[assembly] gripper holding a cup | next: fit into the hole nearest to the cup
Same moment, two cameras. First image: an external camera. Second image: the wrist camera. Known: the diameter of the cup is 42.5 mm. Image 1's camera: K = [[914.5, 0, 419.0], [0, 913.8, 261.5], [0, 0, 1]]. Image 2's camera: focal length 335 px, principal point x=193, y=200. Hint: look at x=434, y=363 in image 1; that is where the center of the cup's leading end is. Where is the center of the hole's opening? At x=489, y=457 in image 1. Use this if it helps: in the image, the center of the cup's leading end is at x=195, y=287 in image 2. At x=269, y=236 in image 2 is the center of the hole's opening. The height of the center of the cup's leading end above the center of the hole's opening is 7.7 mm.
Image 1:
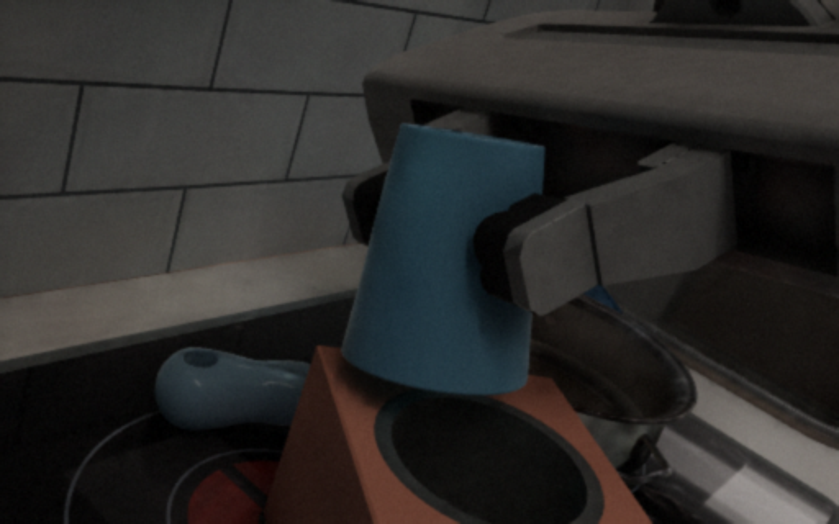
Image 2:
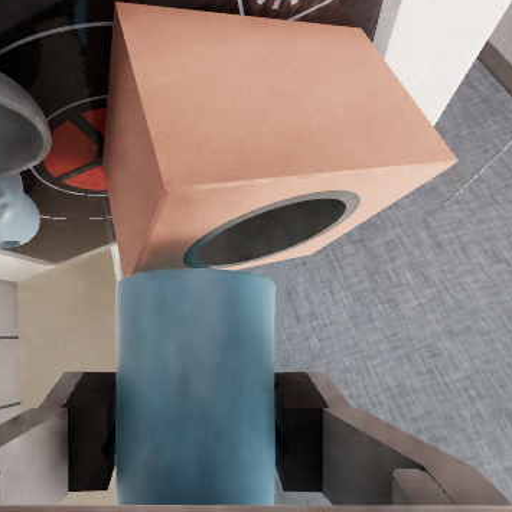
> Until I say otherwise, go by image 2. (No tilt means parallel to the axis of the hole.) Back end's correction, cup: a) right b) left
a

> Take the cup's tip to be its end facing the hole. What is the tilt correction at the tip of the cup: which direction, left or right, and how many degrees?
Left, 15.2°

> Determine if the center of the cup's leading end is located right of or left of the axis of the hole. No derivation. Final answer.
left

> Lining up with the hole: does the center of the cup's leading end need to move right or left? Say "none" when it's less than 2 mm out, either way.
right
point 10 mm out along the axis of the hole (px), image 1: x=506, y=419
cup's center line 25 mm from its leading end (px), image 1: x=452, y=256
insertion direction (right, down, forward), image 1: [-0.31, 0.88, 0.37]
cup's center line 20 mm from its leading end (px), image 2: x=195, y=368
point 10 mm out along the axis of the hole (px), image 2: x=283, y=270
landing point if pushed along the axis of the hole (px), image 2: x=187, y=260
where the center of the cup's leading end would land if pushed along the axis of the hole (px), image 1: x=423, y=391
